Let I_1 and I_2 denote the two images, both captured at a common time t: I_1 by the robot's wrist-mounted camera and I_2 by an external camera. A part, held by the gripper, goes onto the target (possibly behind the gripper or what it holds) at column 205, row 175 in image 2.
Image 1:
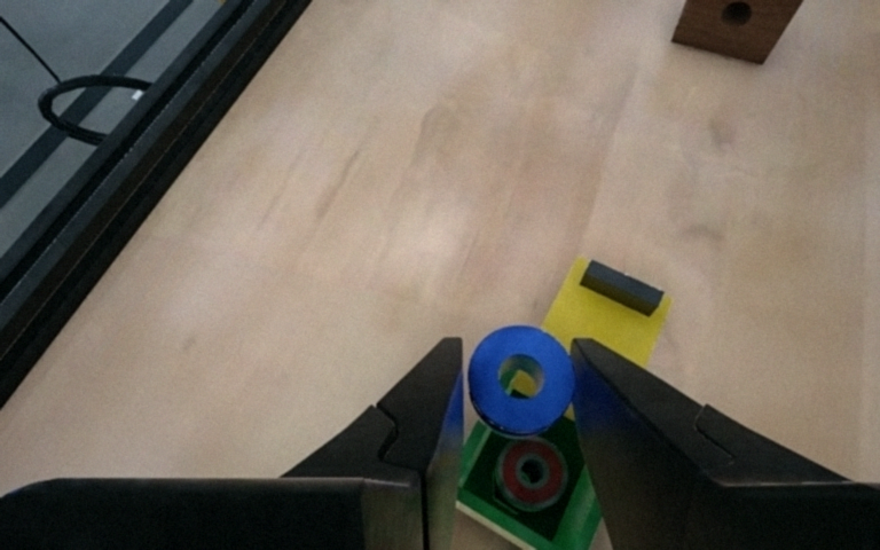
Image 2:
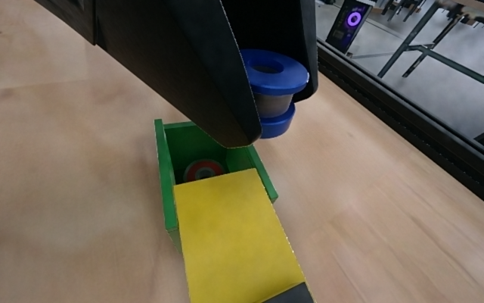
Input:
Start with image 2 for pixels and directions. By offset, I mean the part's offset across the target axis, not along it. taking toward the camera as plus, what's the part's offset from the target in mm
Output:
+1 mm

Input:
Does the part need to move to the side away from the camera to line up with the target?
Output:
Yes
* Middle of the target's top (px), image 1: (532, 471)
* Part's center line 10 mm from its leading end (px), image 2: (262, 81)
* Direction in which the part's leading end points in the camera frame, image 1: [0.06, 0.38, 0.92]
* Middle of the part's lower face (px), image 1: (515, 389)

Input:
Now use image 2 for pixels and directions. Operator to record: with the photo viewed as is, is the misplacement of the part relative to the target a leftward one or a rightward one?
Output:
Rightward

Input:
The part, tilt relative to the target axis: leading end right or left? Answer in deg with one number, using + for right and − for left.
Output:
3

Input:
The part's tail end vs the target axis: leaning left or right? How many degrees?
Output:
3 degrees left
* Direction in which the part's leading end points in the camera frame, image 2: [-0.12, 0.68, 0.73]
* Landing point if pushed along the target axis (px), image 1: (502, 426)
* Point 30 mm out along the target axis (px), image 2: (206, 127)
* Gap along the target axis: 39 mm
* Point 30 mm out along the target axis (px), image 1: (549, 454)
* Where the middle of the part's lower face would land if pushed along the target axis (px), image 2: (236, 182)
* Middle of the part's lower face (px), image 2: (255, 115)
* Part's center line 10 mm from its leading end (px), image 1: (519, 380)

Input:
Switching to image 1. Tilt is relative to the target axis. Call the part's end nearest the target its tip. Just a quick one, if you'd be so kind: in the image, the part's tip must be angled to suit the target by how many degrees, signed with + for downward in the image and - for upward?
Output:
+5°

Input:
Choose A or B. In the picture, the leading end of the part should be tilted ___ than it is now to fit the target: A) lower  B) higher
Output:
A
